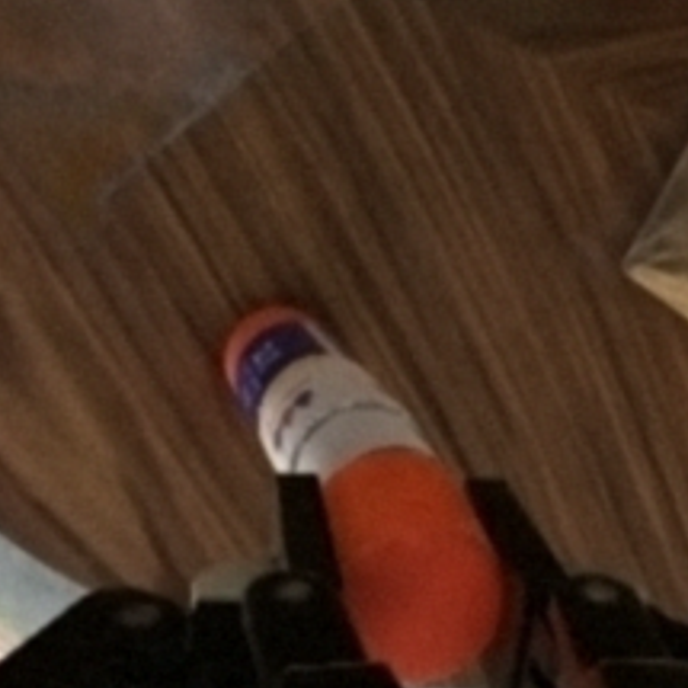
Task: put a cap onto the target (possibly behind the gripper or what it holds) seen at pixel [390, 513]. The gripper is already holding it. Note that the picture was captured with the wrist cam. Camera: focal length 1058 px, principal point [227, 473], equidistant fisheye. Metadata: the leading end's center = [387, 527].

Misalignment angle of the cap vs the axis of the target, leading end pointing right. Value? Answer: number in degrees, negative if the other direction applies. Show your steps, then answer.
Leading end at [387, 527]
20 mm back along its center line: [410, 591]
If it were straight, that would be at [426, 583]
The difference has a component of 14.5 px left
At about 6.58 px/mm, that's 14.5 / 6.58 = 2.2 mm
Its rear end leans asin(2.2 / 20) = 6° that way, so its leading end points right
Answer: 6
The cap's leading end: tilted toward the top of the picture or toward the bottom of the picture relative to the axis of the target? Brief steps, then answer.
Leading end at [387, 527]
20 mm back along its center line: [410, 591]
If it were straight, that would be at [426, 583]
The difference has a component of 7.4 px toward the bottom of the picture
At about 6.17 px/mm, that's 7.4 / 6.17 = 1.2 mm
Its rear end leans asin(1.2 / 20) = 3° that way, so its leading end points toward the top of the picture
Answer: up
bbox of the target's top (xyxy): [320, 445, 458, 578]
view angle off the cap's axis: 30 degrees
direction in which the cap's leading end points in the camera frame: [-0.04, -0.42, 0.91]
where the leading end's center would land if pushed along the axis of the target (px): [380, 517]
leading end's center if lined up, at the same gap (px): [397, 523]
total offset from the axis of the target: 1.7 mm
